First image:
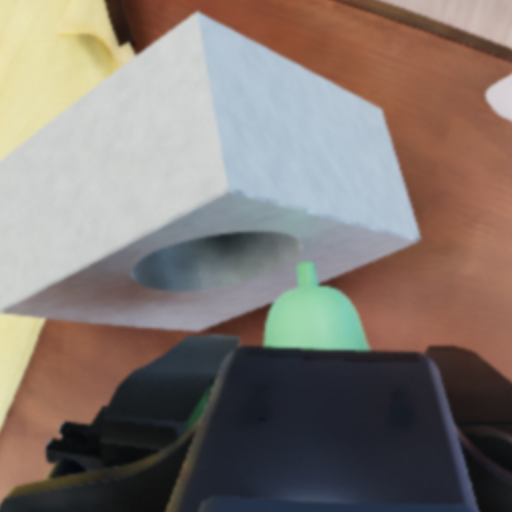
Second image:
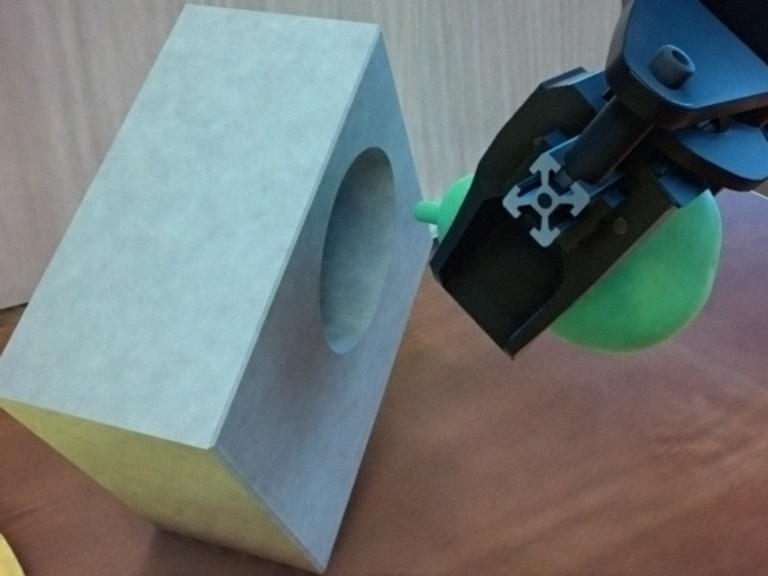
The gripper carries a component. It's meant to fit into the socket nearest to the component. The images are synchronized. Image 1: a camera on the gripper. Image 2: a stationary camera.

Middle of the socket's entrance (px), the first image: [217, 264]
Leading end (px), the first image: [305, 263]
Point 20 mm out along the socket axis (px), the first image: [233, 346]
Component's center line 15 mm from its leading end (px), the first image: [312, 326]
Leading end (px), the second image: [416, 210]
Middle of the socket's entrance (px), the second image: [360, 250]
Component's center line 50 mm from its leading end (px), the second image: [656, 255]
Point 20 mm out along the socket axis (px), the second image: [459, 267]
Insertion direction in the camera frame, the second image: [-0.94, -0.18, 0.29]
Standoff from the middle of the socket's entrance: 4.7 mm
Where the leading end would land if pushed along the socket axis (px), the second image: [395, 207]
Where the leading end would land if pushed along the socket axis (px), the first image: [301, 244]
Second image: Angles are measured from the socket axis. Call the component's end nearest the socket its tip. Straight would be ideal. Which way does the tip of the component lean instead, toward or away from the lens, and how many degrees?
Away from the lens, 7°
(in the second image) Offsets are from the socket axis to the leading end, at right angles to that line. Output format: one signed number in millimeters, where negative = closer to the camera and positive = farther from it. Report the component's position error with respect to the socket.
17.5
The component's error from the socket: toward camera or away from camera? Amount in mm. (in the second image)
Away from camera, 17.5 mm.
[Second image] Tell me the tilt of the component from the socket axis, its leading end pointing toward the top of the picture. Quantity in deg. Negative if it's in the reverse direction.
1
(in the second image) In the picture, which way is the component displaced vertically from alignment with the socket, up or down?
Up
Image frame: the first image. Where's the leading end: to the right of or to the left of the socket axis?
Right
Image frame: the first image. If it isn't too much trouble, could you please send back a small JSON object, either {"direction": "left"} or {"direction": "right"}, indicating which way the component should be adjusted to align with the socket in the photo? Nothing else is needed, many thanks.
{"direction": "left"}
